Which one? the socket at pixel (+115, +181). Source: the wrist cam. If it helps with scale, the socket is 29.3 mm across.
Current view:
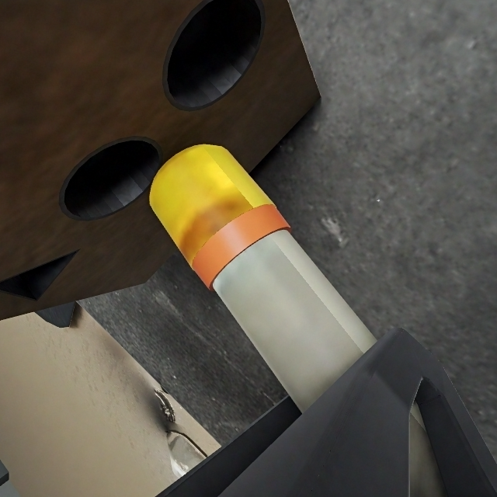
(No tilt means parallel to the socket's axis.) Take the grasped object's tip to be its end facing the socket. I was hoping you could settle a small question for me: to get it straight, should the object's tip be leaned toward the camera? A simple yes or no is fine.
Yes

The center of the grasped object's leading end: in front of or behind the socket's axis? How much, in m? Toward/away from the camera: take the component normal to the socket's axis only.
0.0065 m behind

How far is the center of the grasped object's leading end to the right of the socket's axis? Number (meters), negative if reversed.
+0.0169

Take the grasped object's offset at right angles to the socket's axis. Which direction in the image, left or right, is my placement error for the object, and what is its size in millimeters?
Right, 16.9 mm

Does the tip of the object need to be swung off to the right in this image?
No.

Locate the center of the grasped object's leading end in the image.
(186, 175)

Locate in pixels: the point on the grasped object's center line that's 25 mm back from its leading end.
(234, 238)

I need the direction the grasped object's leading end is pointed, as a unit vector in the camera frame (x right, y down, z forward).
[-0.59, -0.77, 0.25]

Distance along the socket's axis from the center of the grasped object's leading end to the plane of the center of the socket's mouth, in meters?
0.0089 m

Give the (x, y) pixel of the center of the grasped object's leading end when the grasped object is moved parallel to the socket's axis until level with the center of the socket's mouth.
(168, 154)
